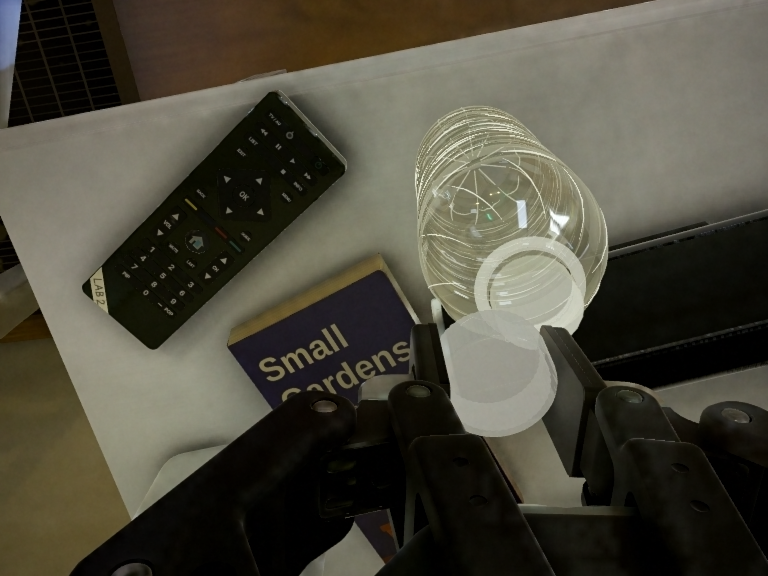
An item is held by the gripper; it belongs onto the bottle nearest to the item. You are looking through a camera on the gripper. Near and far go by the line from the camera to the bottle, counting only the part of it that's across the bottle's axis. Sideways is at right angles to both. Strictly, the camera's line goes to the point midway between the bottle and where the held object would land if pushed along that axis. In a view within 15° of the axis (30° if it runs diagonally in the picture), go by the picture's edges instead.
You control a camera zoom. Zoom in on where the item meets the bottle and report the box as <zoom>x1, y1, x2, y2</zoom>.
<zoom>280, 90, 650, 460</zoom>
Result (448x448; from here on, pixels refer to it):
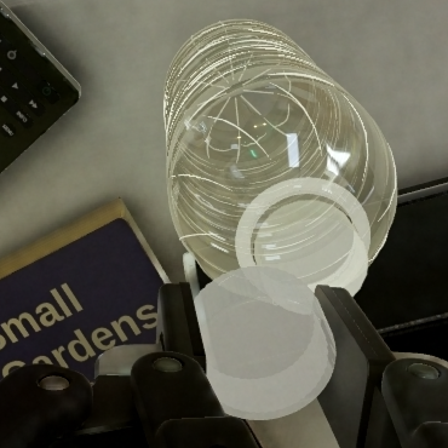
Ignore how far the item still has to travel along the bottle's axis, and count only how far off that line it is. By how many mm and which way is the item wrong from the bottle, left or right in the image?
16 mm left
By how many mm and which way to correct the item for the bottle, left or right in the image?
16 mm right
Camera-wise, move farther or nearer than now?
Nearer
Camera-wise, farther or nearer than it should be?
Farther
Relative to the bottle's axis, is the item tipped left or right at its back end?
right
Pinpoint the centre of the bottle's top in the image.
[313, 267]
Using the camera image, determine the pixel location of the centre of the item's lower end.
[253, 327]
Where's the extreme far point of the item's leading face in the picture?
[273, 382]
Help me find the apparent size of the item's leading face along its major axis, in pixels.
139
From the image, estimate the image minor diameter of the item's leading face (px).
119
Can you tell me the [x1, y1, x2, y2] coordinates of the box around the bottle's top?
[259, 217, 368, 314]
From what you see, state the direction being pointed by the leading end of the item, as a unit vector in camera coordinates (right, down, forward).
[0.00, -0.40, 0.92]
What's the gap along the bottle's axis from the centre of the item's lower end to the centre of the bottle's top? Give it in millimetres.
14 mm
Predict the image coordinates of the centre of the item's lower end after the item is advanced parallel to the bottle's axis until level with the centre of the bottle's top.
[246, 298]
